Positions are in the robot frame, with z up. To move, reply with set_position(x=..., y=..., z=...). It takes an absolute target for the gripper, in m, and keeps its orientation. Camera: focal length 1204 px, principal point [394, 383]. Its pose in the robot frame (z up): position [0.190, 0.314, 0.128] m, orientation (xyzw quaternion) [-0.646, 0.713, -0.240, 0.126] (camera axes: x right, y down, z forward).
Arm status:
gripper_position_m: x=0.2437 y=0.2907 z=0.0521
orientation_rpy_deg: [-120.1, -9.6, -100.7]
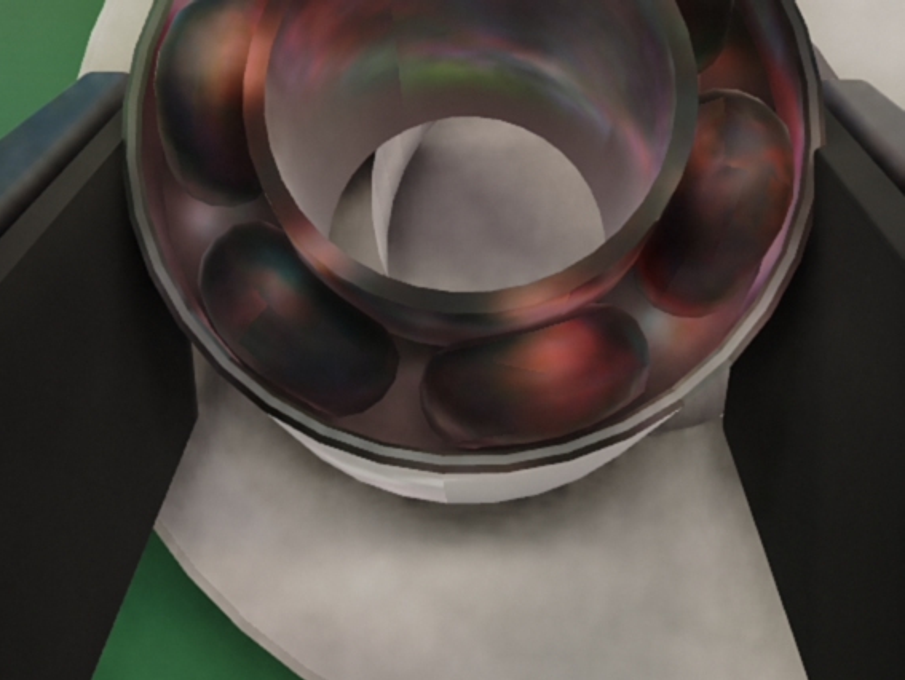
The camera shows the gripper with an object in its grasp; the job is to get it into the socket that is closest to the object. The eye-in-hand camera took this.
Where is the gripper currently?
x=0.2437 y=0.2907 z=0.0521
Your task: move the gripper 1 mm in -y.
set_position(x=0.2437, y=0.2897, z=0.0521)
